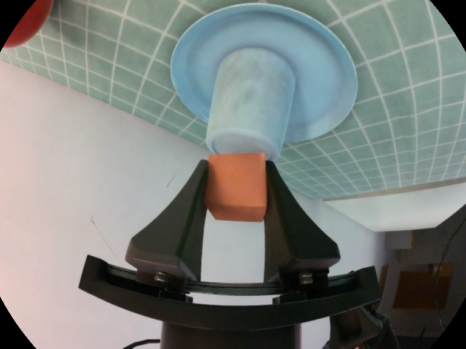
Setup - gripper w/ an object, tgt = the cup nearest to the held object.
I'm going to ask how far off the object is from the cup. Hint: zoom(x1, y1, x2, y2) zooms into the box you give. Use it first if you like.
zoom(210, 70, 380, 240)
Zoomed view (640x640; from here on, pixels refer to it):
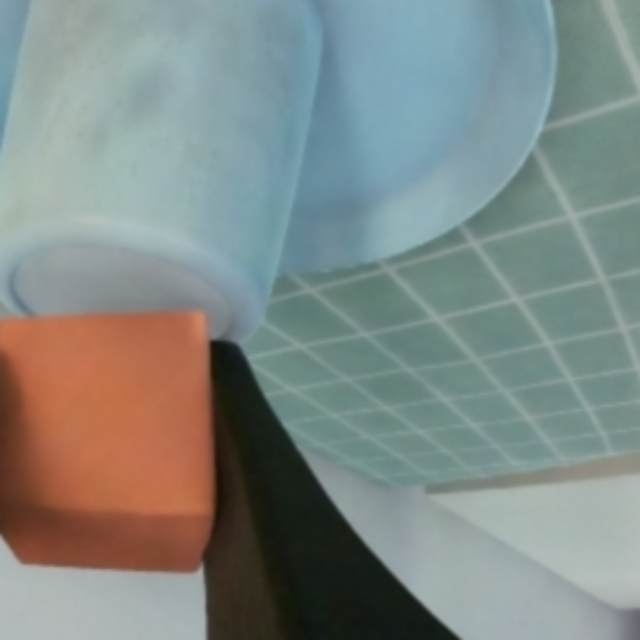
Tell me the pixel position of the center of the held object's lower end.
(107, 368)
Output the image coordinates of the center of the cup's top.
(121, 304)
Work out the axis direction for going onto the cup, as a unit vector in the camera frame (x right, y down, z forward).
[0.20, -0.93, 0.31]
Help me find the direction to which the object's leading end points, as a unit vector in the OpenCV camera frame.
[0.04, -0.88, 0.47]
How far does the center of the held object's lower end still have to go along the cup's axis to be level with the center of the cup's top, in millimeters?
15.2 mm
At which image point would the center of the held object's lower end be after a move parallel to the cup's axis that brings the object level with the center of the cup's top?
(122, 295)
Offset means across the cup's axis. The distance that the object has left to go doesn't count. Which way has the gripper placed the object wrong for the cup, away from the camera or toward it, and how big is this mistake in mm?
Toward the camera, 3.9 mm.
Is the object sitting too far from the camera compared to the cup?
No
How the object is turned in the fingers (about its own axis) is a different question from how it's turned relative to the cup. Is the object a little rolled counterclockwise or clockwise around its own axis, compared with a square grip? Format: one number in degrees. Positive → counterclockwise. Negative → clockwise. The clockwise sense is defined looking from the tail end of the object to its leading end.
8
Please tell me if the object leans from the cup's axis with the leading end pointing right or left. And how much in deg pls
Left, 8 degrees
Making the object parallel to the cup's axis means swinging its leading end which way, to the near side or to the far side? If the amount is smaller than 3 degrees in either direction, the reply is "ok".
Near side
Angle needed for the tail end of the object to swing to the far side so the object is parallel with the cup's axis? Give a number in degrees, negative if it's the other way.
10
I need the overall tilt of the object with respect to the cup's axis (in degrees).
13 degrees
